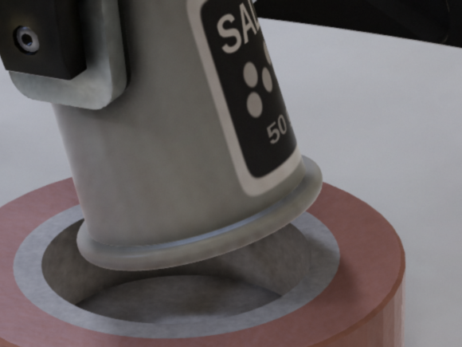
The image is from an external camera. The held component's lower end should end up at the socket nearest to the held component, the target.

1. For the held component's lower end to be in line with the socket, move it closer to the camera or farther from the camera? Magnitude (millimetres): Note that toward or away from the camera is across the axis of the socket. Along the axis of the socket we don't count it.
closer, 0.9 mm
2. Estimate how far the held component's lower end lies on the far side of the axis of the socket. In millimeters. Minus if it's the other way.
0.9
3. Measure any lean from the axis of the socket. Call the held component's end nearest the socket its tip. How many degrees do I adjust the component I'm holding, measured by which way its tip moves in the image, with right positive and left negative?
-14°
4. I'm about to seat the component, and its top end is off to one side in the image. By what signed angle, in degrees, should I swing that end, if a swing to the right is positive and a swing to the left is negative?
14°
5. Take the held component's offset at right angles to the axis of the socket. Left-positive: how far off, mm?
-5.1 mm
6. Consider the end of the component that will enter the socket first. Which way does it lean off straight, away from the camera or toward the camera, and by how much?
Toward the camera, 8°
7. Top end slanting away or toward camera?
away
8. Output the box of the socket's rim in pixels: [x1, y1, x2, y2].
[41, 197, 310, 323]
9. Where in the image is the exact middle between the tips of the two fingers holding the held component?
(148, 57)
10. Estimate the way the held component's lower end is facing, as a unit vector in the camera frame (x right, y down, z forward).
[0.27, 0.89, 0.35]
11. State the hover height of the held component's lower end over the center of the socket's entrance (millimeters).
7.0 mm
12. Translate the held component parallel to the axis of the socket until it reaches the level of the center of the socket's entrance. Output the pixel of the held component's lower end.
(204, 254)
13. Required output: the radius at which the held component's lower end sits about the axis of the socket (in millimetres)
5.2 mm
